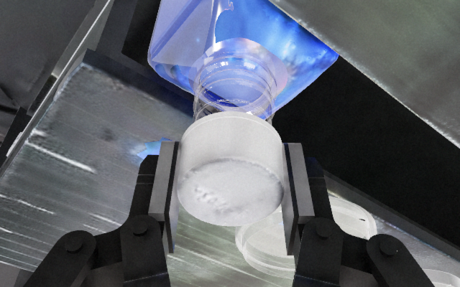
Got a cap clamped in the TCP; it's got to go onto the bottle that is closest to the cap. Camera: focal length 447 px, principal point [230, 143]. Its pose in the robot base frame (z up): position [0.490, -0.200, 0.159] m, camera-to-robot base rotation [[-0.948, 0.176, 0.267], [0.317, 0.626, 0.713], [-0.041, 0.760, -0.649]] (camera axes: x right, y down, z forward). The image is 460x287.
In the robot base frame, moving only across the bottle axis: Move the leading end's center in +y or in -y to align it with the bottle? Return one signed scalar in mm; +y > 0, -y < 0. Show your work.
Move right ≈ -0.2 mm, along [-0.94, 0.35, 0.00]
Move away from the camera ≈ 3.8 mm, along [0.35, 0.94, 0.00]
y: -0.2 × 0.35 + 3.8 × 0.94 = 3.5 mm
=> +3.5
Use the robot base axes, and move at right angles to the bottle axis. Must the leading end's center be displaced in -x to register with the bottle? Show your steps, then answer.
Move right ≈ -0.2 mm, along [-0.94, 0.35, 0.00]
Move away from the camera ≈ 3.8 mm, along [0.35, 0.94, 0.00]
x: -0.2 × -0.94 + 3.8 × 0.35 = 1.5 mm
=> no
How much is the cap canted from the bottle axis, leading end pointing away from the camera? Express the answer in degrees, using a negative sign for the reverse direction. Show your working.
If it were straight, the cap would be seen about 50° from end-on
It's seen about 44° from end-on
Its tail end leans 50 - 44 = 6° toward the camera, so its leading end points away from the camera
=> +6
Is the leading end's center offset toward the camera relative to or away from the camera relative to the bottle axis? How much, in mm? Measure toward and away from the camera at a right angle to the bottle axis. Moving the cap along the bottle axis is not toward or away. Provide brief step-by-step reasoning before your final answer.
Leading end at [231, 150], bottle at [231, 127]
Gap along the axis ≈ 15.8 mm
Pushed straight on, it lands at [232, 121]
Its miss has a component of 6.1 px toward the camera
Scale that way ≈ 1.6 px/mm
Offset = 6.1 / 1.6 = 3.8 mm
=> toward, 3.8 mm
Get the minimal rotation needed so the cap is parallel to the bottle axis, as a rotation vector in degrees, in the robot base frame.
[-5, 3, 0]
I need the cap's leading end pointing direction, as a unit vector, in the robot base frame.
[0.05, 0.09, -0.99]
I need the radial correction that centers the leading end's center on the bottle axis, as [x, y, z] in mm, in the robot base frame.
[1.5, 3.5, 0.0]
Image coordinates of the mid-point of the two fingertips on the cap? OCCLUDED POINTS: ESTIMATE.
[231, 168]
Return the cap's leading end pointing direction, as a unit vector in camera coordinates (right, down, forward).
[0.02, -0.69, 0.72]
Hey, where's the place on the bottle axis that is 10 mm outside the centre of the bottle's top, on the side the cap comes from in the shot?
[230, 145]
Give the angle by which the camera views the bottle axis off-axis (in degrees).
48°
